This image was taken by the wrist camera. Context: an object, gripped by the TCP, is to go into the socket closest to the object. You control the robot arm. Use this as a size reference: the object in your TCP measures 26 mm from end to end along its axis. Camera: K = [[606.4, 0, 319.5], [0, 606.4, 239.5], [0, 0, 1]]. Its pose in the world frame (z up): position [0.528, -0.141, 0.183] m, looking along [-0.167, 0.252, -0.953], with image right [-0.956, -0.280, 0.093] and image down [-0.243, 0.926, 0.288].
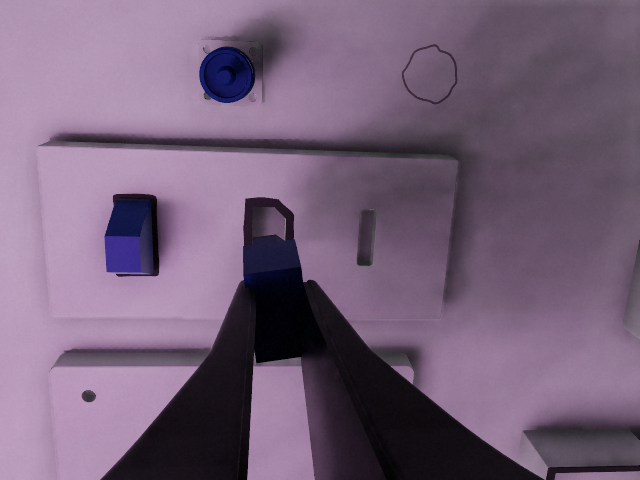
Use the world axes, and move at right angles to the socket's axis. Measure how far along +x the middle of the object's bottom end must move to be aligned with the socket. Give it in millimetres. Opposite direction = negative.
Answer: 0.5
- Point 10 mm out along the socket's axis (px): (269, 248)
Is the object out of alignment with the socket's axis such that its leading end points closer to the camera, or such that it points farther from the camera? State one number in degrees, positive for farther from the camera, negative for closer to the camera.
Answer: -4
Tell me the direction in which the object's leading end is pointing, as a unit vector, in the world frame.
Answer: [0.05, -0.06, -1.00]
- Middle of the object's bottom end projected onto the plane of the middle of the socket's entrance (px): (270, 238)
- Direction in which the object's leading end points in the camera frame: [-0.12, -0.35, 0.93]
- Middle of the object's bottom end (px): (272, 266)
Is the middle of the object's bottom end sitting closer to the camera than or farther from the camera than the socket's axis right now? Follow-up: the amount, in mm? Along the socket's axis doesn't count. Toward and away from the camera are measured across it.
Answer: 0.1 mm farther
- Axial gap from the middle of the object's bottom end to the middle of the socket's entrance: 24.7 mm
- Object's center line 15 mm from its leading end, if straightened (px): (273, 288)
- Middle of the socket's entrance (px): (268, 237)
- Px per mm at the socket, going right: 3.5
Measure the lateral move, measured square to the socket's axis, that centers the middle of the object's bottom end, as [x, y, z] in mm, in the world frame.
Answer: [0.5, 0.1, 0.0]
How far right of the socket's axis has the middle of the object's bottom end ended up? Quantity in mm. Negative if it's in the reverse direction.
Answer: 0.5
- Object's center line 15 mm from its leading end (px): (275, 292)
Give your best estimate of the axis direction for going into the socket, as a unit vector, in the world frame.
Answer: [0.00, 0.00, -1.00]
